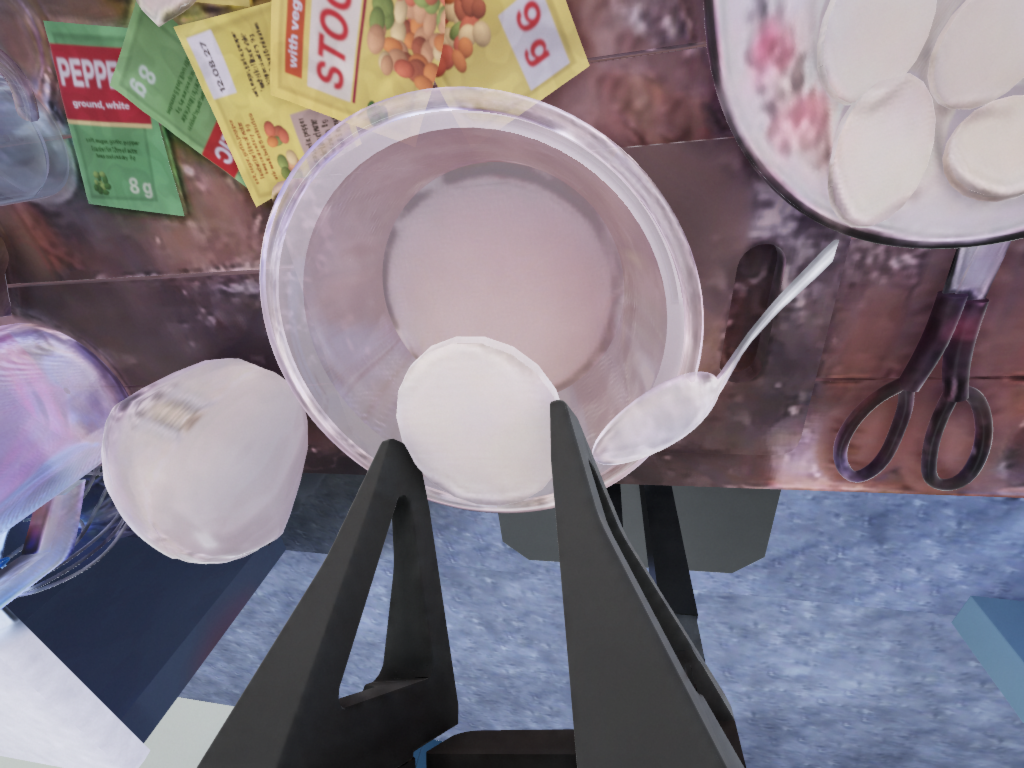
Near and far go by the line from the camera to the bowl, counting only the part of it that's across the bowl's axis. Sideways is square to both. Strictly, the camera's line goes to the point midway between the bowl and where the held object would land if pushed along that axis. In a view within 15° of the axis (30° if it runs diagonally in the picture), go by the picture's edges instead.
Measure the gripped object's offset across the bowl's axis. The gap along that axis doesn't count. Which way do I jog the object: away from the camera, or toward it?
away

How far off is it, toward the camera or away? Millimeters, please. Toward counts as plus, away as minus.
+13.7 mm

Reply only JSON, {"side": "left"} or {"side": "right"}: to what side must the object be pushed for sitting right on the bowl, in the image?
{"side": "left"}
